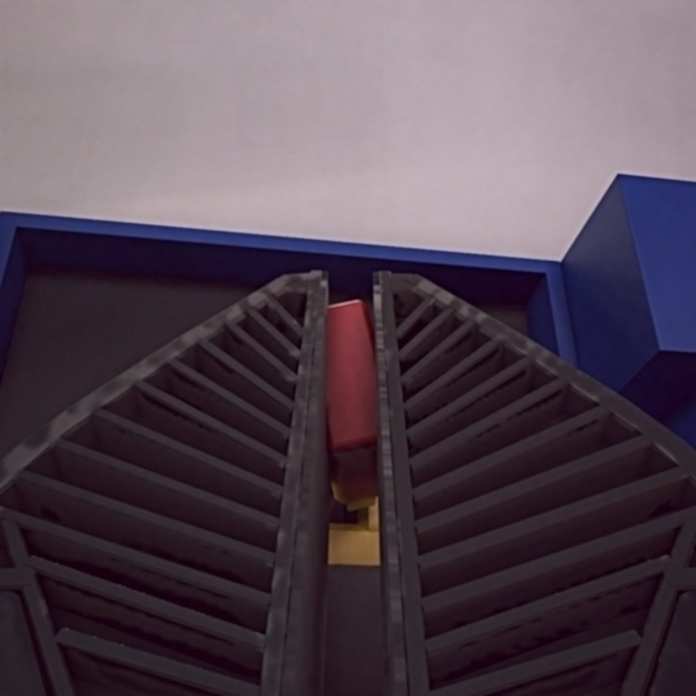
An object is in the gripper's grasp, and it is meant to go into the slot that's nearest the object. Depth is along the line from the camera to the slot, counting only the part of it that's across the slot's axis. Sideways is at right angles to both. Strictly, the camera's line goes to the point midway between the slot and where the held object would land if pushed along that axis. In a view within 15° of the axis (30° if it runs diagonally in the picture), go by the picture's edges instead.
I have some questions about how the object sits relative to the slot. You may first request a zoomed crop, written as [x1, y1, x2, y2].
[210, 280, 530, 600]
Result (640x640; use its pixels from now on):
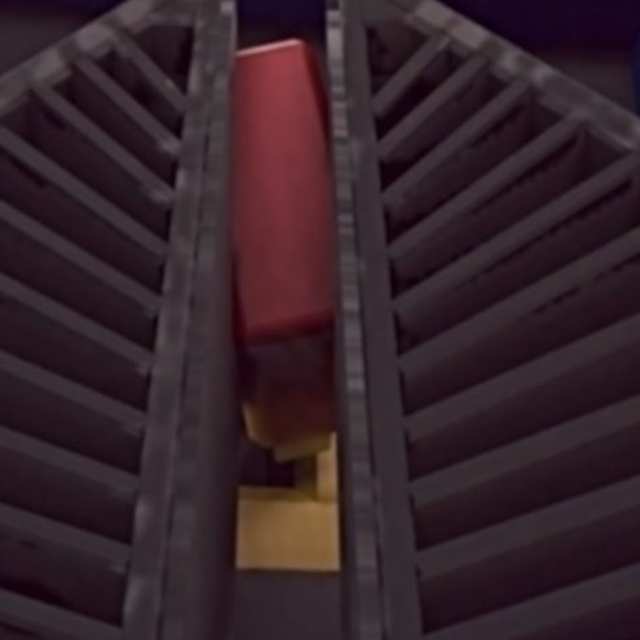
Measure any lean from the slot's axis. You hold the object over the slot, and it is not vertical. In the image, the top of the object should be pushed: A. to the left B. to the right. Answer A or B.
B
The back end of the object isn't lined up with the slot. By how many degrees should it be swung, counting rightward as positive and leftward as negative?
+6°
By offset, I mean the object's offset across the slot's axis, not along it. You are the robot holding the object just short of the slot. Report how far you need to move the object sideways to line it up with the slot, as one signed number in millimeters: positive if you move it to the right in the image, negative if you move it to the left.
-1 mm
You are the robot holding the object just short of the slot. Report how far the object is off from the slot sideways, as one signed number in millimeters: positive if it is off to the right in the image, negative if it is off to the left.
+1 mm
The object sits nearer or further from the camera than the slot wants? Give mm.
Further, 1 mm.
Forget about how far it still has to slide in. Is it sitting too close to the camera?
No
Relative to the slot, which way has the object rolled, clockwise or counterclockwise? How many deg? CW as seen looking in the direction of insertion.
13° counterclockwise
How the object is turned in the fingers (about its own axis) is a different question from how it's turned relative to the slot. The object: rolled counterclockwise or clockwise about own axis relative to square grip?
counterclockwise
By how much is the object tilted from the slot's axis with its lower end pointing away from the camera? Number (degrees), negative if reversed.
+11
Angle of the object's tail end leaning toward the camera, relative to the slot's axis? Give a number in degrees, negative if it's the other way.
+11
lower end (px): (286,382)
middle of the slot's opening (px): (259,399)
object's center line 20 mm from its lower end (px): (282,306)
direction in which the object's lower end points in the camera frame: [0.02, 0.39, 0.92]
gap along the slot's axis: 3 mm
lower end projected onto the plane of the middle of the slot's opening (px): (281,395)
